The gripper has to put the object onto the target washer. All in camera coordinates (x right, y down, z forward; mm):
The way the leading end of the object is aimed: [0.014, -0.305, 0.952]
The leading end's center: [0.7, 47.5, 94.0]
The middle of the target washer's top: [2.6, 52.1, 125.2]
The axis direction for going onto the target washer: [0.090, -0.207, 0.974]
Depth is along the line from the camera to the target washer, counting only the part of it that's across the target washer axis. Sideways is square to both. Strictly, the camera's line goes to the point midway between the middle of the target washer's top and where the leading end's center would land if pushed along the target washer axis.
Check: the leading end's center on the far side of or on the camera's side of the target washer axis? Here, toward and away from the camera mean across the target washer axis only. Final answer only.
camera's side

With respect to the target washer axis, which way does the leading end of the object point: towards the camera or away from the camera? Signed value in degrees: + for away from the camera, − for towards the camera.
-5

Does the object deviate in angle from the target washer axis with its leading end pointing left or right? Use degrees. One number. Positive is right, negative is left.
-5
